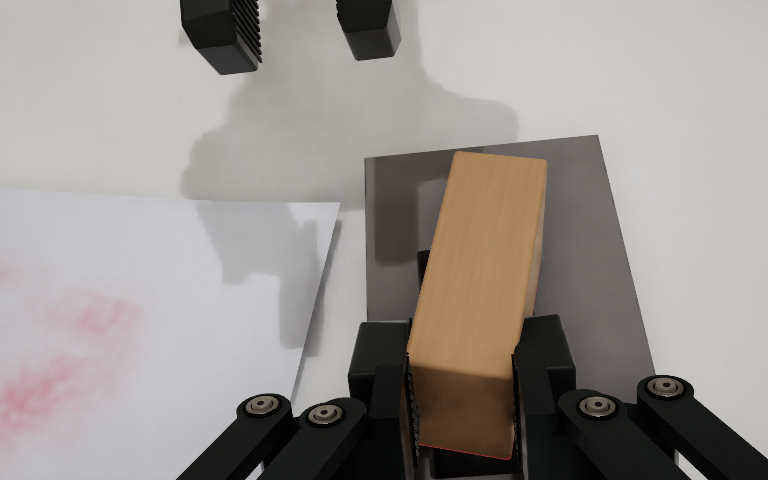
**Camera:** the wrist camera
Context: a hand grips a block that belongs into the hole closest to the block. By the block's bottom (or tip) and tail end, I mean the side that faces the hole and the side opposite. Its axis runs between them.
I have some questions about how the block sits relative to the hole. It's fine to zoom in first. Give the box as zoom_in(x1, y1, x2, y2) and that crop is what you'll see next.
zoom_in(280, 40, 720, 480)
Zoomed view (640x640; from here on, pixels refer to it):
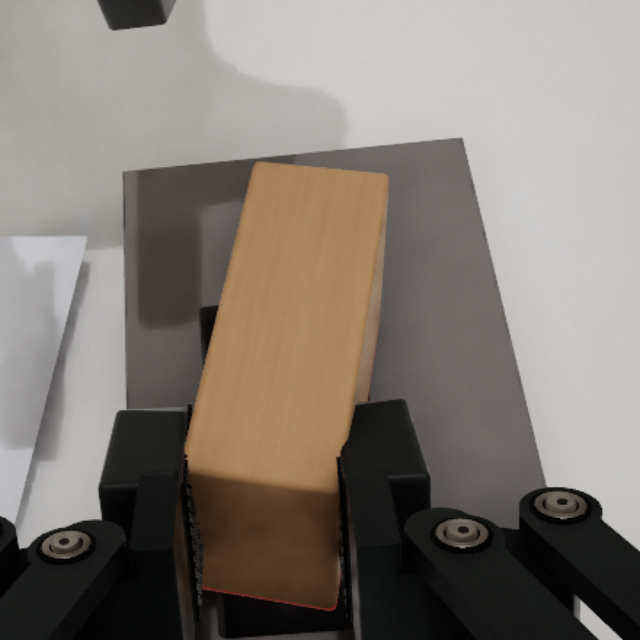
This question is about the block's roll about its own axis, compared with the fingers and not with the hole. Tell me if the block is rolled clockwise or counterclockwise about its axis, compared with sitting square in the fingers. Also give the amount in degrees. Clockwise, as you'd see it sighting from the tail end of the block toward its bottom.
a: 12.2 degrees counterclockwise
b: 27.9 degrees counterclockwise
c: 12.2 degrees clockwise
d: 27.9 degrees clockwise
c
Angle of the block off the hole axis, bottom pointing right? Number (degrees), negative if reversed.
-1.1
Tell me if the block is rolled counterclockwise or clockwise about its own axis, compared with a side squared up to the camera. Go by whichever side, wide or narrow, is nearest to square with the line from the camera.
clockwise
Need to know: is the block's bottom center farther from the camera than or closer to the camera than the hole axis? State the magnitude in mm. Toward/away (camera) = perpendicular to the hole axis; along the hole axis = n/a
farther, 0.4 mm
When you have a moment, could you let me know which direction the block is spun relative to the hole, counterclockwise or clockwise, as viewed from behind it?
Clockwise
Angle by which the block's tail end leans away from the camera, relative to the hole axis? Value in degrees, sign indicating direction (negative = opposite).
+0.1
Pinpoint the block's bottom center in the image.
(295, 443)
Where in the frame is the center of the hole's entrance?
(292, 451)
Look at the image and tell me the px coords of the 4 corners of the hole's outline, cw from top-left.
(198, 306), (354, 292), (405, 626), (218, 639)
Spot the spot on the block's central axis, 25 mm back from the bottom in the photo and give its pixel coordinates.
(292, 332)
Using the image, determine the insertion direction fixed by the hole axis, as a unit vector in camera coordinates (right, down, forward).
[0.12, 0.61, 0.79]
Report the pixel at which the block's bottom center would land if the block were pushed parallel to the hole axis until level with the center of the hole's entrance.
(295, 448)
